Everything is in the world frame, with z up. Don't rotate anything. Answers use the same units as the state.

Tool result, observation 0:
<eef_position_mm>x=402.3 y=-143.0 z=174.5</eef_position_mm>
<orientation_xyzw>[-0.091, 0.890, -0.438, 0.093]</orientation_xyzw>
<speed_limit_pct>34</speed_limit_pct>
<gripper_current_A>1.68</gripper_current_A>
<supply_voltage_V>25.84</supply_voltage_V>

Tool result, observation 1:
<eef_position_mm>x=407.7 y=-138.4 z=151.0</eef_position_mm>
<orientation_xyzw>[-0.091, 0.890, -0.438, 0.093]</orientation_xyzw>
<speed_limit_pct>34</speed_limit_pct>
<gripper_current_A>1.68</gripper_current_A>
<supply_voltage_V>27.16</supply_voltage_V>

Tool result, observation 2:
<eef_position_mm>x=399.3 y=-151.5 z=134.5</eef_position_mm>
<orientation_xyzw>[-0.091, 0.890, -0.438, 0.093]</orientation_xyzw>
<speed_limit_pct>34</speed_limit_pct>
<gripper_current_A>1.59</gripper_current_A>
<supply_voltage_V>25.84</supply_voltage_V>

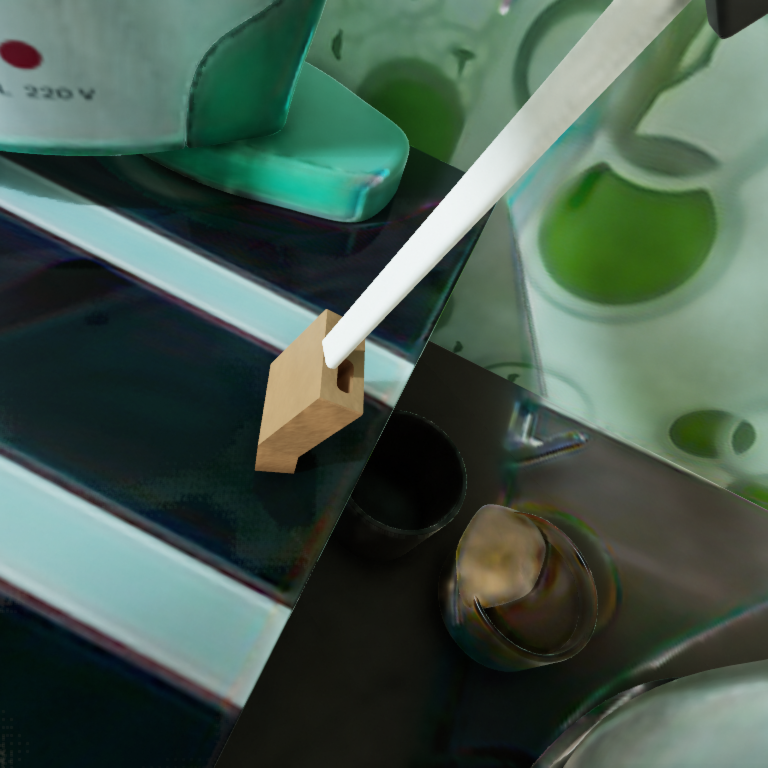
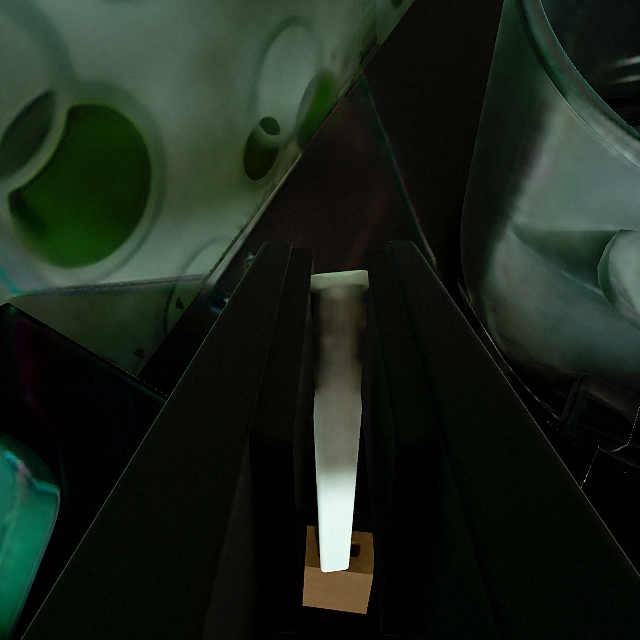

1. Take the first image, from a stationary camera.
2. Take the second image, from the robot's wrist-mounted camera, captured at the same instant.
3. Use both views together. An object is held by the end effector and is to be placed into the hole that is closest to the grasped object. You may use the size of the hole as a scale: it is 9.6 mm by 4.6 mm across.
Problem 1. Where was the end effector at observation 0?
x=402.3 y=-143.0 z=174.5
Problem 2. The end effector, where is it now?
x=399.3 y=-151.5 z=134.5
